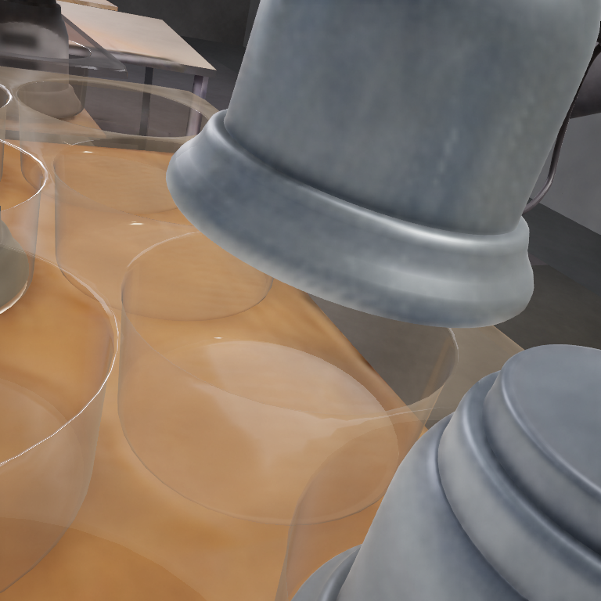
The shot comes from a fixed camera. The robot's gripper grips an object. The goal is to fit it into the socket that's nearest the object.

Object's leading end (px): [349, 225]
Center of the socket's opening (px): [293, 303]
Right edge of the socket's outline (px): [456, 346]
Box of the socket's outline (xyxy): [124, 232, 456, 412]
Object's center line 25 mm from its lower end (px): [385, 128]
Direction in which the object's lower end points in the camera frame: [-0.30, 0.84, 0.44]
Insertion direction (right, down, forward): [-0.22, 0.86, 0.46]
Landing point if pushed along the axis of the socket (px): [316, 344]

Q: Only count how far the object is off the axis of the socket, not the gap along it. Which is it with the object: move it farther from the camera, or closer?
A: Move it farther from the camera, 19.9 mm.

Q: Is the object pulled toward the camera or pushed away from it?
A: pulled

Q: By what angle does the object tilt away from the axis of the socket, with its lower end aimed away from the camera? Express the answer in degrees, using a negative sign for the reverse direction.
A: -1

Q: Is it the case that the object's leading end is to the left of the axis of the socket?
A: No

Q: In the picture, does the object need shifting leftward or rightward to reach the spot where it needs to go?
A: It needs shifting leftward.

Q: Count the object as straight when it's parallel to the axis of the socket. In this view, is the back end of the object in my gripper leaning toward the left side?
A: No

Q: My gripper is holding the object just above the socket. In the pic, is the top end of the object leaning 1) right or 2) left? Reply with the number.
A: 1
